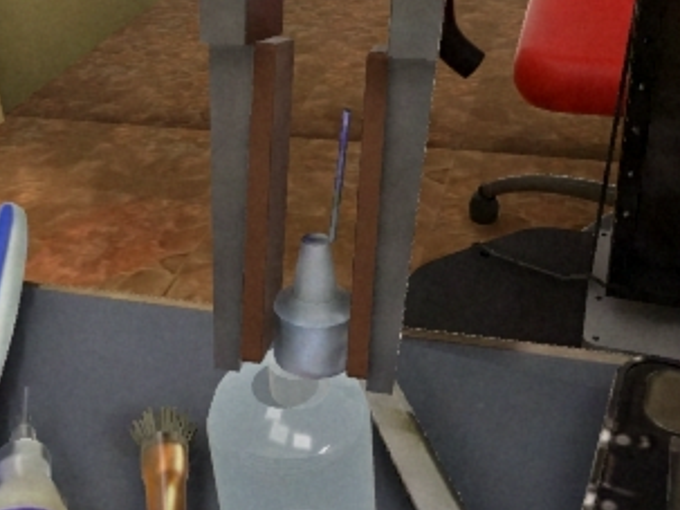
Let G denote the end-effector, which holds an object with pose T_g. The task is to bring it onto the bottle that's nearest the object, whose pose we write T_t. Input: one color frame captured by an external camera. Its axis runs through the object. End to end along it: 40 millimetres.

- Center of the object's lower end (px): [314, 352]
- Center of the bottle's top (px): [297, 357]
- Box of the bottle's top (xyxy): [267, 337, 327, 378]
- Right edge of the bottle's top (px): [327, 355]
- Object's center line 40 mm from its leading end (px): [315, 110]
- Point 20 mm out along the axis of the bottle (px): [288, 253]
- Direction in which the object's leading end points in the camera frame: [0.01, 0.94, 0.35]
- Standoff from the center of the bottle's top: 3.4 mm
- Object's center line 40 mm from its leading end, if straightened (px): [298, 121]
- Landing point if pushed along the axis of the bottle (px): [315, 369]
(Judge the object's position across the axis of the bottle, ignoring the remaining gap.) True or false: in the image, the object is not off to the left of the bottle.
True
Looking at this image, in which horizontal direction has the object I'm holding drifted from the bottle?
To the right.
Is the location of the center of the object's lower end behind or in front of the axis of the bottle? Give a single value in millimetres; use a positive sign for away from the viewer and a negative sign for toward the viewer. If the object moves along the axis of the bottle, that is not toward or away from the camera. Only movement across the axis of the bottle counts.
-3.1
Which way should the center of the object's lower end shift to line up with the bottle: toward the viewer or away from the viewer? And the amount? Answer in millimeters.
Away, 3.1 mm
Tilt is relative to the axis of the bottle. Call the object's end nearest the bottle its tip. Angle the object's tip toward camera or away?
away
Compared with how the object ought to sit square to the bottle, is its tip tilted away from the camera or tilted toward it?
Toward it
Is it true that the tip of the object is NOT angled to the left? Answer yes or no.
no
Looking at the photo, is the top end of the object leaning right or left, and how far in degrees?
Right, 3.7°
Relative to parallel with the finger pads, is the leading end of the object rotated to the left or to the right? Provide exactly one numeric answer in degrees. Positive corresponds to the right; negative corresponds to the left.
1.2
